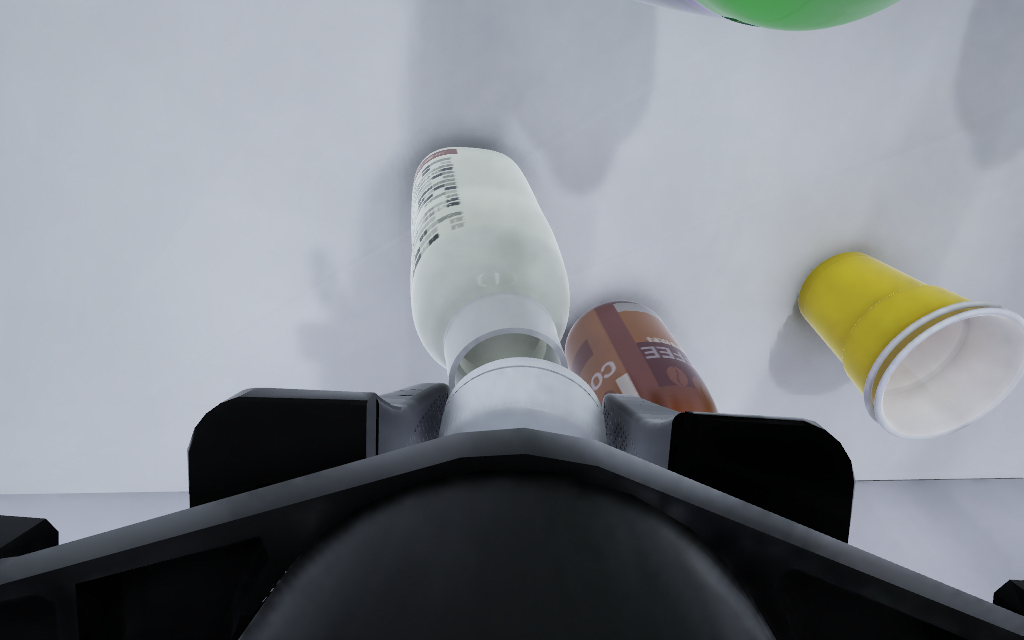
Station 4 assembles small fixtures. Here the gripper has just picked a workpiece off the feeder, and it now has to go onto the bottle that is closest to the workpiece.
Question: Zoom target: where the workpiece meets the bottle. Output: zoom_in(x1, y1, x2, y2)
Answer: zoom_in(360, 250, 680, 570)
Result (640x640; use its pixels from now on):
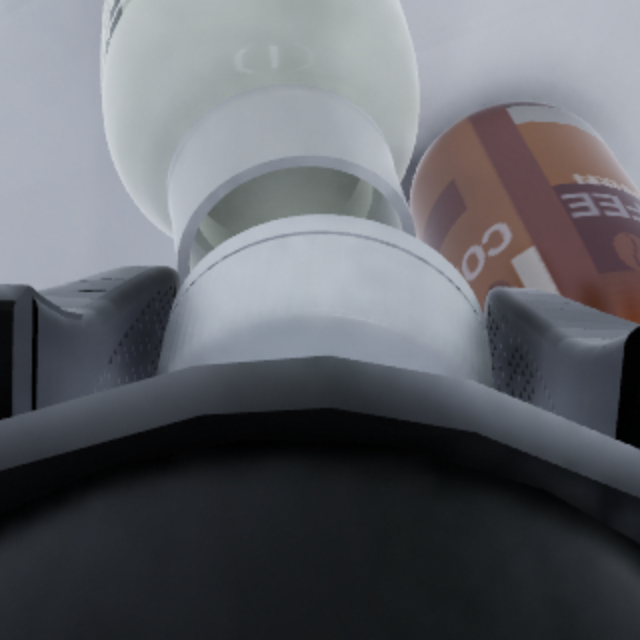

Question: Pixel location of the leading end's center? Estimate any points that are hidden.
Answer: x=326, y=352

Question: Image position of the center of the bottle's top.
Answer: x=298, y=257

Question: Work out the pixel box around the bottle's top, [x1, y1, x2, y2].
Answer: [175, 154, 416, 350]

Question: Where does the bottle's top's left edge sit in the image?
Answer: x=179, y=286

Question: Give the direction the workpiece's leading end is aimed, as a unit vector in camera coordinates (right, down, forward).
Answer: [0.06, -0.46, 0.89]

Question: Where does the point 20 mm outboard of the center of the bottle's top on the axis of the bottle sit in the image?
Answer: x=320, y=354

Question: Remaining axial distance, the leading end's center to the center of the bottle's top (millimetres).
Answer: 22.7 mm

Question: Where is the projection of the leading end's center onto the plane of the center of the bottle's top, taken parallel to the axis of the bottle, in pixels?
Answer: x=300, y=241

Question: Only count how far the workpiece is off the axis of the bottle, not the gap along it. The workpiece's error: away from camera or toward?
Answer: Toward the camera.

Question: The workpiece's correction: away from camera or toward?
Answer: Away from the camera.

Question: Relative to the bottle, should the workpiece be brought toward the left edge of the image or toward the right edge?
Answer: It should be brought toward the left edge.

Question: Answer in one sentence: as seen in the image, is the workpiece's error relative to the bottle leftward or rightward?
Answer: Its error is rightward.

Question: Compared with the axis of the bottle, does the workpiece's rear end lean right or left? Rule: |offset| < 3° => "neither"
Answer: Left

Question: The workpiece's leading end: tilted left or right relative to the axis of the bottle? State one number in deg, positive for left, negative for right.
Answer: -11

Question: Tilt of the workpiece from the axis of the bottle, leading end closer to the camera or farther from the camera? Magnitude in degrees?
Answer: Farther, 6°

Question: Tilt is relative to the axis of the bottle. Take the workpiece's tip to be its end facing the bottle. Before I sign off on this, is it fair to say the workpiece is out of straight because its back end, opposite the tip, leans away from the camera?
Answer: No
